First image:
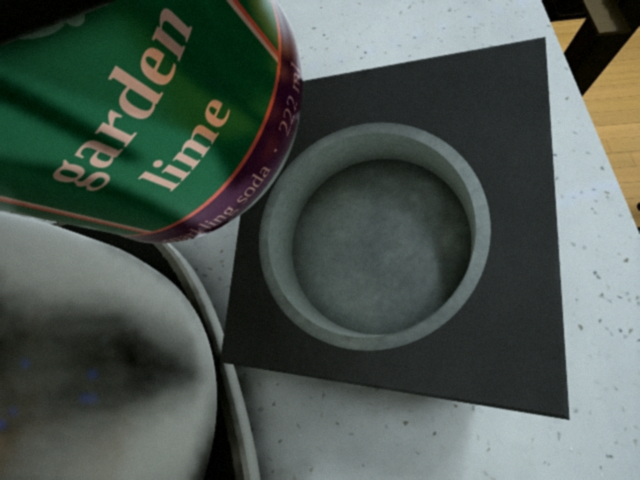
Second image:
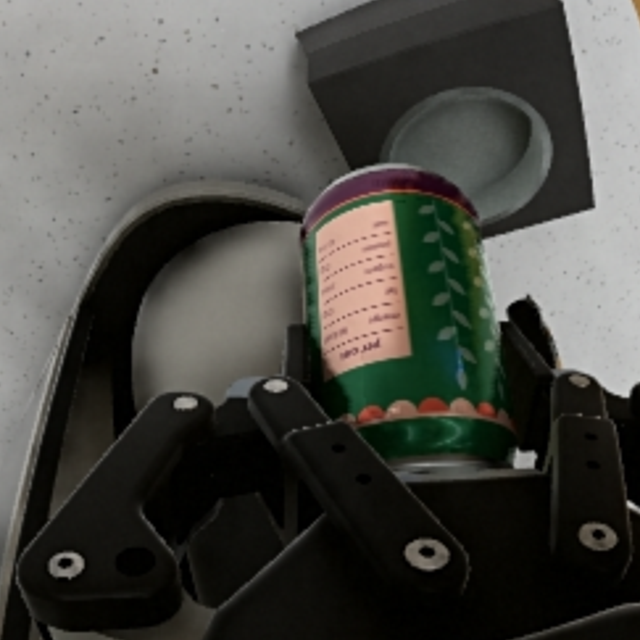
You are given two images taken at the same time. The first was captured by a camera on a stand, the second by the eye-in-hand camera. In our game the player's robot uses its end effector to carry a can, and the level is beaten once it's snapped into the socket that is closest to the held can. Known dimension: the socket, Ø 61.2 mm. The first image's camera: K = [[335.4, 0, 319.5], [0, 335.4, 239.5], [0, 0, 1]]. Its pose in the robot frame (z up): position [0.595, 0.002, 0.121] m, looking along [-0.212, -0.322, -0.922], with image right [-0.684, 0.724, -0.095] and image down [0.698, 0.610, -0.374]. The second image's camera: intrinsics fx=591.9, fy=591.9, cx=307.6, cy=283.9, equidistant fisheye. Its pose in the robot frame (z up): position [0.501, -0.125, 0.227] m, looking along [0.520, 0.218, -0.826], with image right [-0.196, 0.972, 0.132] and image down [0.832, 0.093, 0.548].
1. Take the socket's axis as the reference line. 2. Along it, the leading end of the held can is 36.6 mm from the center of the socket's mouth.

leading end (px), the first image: [202, 125]
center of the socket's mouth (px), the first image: [360, 228]
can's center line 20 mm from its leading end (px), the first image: [126, 75]
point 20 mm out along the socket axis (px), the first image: [340, 207]
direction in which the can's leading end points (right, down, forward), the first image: [0.36, 0.14, 0.92]
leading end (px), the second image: [387, 221]
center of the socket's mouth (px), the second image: [467, 164]
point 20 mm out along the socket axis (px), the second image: [477, 197]
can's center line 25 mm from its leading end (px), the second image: [395, 282]
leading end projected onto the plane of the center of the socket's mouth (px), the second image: [380, 156]
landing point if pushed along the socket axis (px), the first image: [275, 183]
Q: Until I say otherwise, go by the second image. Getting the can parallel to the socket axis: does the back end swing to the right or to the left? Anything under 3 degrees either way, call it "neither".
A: neither
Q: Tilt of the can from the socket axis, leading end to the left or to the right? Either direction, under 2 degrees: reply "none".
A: none
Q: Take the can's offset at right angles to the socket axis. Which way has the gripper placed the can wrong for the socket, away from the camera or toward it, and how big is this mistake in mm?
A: Toward the camera, 12 mm.
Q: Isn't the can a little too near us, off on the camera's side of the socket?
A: Yes
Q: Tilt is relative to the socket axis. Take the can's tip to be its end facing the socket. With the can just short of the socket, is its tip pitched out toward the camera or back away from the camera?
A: Out toward the camera
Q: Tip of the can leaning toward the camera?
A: Yes
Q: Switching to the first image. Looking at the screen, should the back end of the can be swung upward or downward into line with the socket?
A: upward
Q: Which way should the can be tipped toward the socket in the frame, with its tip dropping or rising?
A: dropping
